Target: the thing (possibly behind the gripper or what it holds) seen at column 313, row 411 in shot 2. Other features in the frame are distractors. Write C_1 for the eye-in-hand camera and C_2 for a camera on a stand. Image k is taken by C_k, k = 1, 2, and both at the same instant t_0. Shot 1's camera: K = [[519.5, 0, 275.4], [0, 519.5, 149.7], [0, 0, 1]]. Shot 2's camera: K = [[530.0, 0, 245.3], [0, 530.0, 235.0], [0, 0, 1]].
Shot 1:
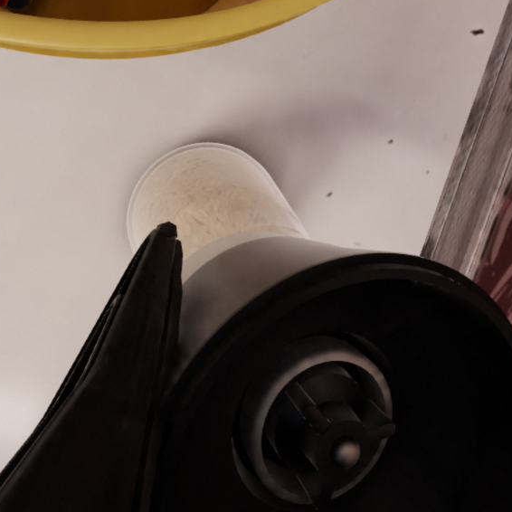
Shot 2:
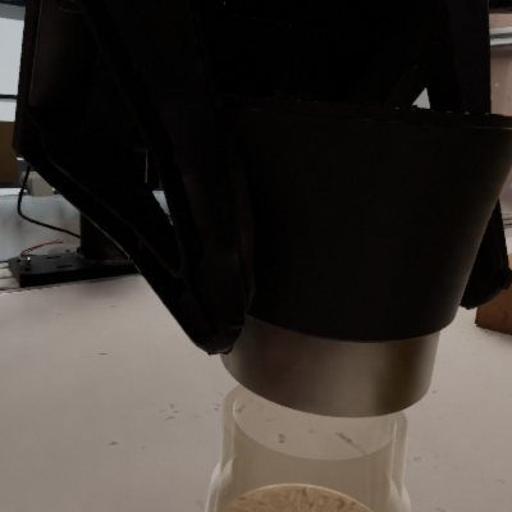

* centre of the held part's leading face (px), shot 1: (248, 329)
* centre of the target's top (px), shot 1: (263, 300)
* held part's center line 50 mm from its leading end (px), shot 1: (350, 459)
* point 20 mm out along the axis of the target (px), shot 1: (289, 337)
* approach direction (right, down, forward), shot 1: [-0.31, -0.13, 0.94]
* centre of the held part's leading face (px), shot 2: (322, 356)
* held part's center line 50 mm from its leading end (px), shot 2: (350, 132)
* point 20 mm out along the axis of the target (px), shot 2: (318, 324)
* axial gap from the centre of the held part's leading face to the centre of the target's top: 9.9 mm
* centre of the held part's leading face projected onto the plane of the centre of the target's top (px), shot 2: (320, 397)
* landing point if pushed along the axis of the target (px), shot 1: (238, 311)
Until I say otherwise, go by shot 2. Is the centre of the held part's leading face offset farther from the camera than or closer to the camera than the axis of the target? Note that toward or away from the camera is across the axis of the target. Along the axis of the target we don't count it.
farther
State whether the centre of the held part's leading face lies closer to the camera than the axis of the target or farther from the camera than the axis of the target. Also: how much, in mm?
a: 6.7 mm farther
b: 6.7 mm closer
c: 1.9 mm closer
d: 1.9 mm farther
a
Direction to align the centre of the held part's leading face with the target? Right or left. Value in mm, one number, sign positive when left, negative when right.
1.3
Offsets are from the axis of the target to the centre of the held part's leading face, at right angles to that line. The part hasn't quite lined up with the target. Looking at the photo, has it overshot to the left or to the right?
It has overshot to the right.
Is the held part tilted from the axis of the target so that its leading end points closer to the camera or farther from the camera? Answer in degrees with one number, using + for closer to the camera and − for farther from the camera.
-4
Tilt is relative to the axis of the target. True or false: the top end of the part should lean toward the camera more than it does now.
False
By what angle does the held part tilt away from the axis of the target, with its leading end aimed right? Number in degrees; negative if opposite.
-3
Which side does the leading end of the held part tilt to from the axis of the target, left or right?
left
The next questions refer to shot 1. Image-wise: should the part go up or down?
Up
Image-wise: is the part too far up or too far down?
Too far down
